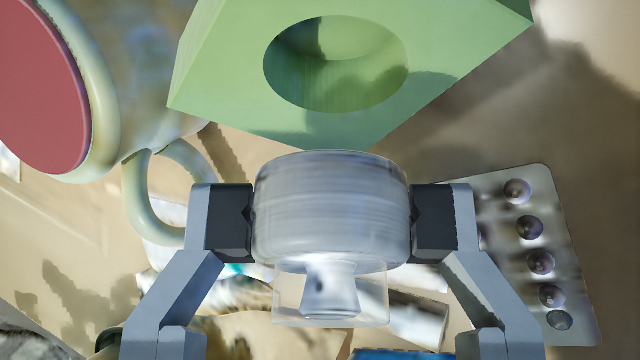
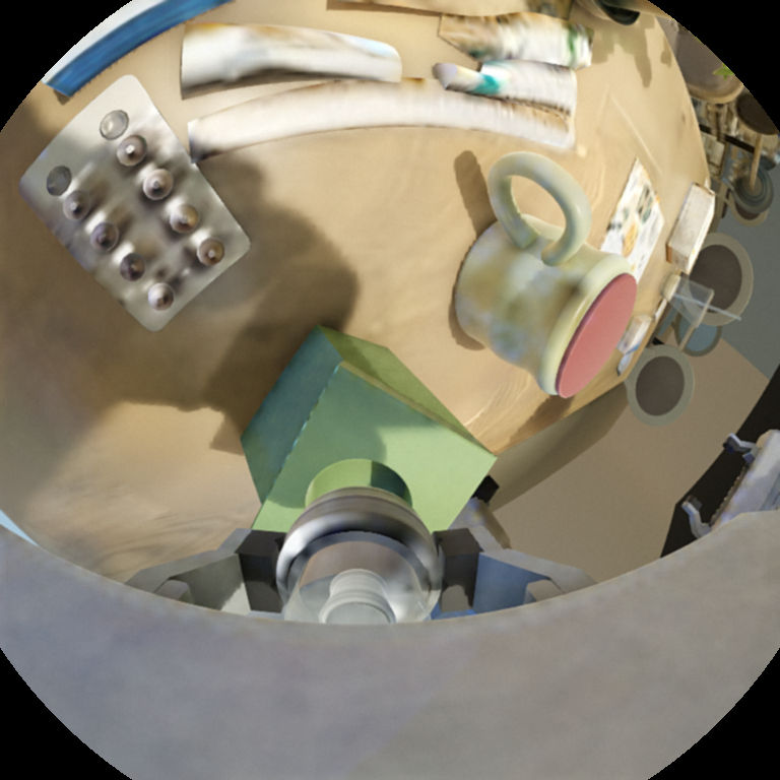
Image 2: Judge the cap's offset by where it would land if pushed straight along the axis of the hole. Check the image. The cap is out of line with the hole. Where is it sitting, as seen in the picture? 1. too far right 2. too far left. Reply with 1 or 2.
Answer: 1
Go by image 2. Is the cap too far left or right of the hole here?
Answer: right
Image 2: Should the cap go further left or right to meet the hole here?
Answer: left
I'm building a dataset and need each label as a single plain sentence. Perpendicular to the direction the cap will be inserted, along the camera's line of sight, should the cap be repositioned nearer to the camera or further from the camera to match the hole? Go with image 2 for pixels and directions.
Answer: It should be repositioned further from the camera.
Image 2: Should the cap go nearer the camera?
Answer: No
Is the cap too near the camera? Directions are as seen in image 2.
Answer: Yes
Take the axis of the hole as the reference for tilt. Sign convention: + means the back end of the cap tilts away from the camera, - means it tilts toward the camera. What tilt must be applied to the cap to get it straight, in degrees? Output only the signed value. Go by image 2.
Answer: +7.3
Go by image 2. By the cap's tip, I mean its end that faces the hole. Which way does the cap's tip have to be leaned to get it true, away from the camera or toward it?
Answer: Toward
